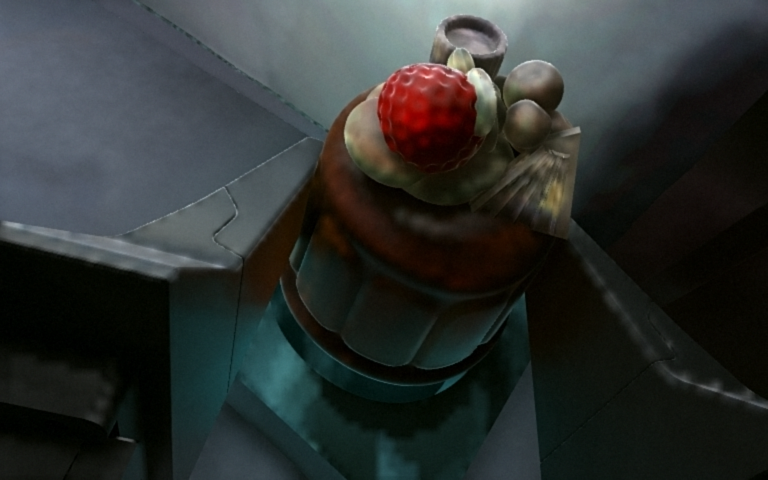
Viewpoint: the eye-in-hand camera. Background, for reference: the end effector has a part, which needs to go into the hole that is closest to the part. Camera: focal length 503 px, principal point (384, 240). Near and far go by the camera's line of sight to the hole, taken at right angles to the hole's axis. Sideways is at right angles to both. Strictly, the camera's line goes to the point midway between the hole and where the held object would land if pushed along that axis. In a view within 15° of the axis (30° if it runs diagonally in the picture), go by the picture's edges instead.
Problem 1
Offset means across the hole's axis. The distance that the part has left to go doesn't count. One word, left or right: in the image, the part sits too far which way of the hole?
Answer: right
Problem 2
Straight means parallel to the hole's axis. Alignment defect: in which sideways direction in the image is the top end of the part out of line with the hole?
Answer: Left
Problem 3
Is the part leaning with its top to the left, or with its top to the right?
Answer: Top to the left
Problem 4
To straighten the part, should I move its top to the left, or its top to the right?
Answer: Top to the right
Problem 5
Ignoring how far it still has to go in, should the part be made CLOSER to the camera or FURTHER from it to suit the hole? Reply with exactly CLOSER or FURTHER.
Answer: CLOSER
